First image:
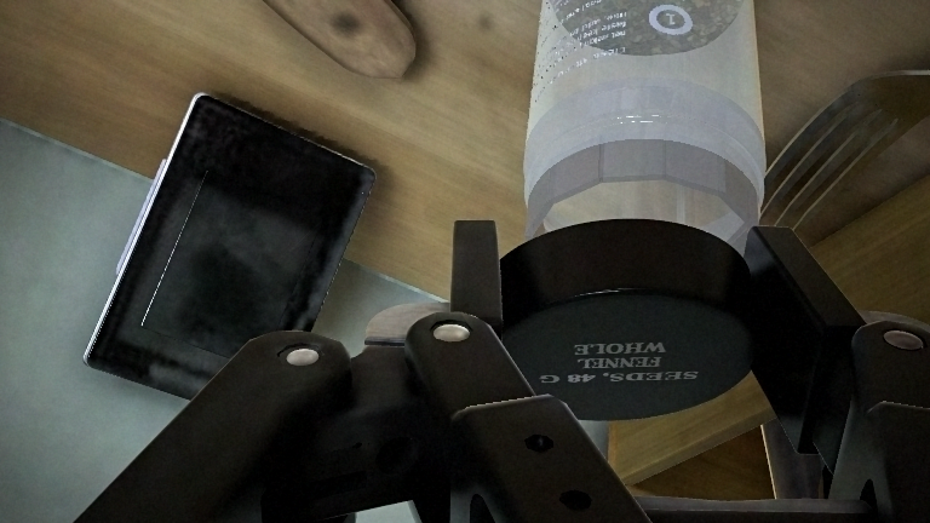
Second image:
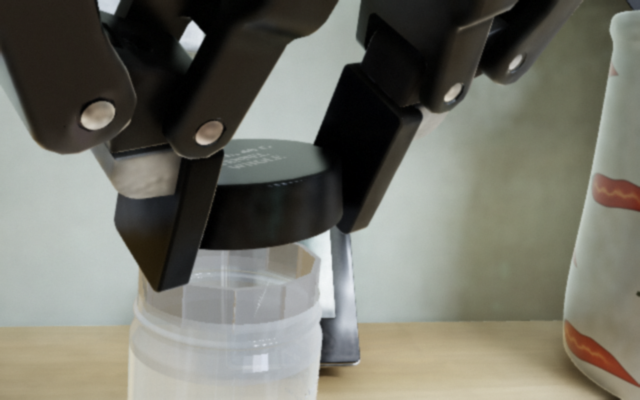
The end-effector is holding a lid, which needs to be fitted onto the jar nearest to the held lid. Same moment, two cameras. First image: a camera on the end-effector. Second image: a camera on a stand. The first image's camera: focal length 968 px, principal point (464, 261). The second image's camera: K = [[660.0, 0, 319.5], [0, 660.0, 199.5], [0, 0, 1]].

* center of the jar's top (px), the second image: (232, 256)
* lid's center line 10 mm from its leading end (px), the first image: (617, 347)
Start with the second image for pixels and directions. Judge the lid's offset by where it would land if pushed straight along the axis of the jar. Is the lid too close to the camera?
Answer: No.
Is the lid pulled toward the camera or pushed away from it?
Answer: pushed
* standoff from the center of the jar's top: 9 mm
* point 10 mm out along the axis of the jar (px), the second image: (234, 214)
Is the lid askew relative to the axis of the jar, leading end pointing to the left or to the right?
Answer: right
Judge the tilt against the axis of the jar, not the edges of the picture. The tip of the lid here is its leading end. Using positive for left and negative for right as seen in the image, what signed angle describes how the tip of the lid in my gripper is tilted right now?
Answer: -6.0°
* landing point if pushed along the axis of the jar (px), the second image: (240, 249)
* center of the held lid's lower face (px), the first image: (613, 297)
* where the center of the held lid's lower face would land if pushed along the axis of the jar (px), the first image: (614, 256)
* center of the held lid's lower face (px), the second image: (242, 214)
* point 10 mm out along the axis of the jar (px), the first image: (639, 296)
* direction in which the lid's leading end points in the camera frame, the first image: [0.01, -0.83, 0.55]
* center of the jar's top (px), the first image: (640, 249)
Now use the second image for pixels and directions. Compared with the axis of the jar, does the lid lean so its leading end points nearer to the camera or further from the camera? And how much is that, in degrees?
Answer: further, 2.3 deg
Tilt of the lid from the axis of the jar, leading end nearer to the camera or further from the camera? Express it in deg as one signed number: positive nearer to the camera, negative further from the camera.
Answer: -2.3
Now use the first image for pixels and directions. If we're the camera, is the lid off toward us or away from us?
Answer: away from us
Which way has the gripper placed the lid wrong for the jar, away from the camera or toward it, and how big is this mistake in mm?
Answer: Away from the camera, 2 mm.
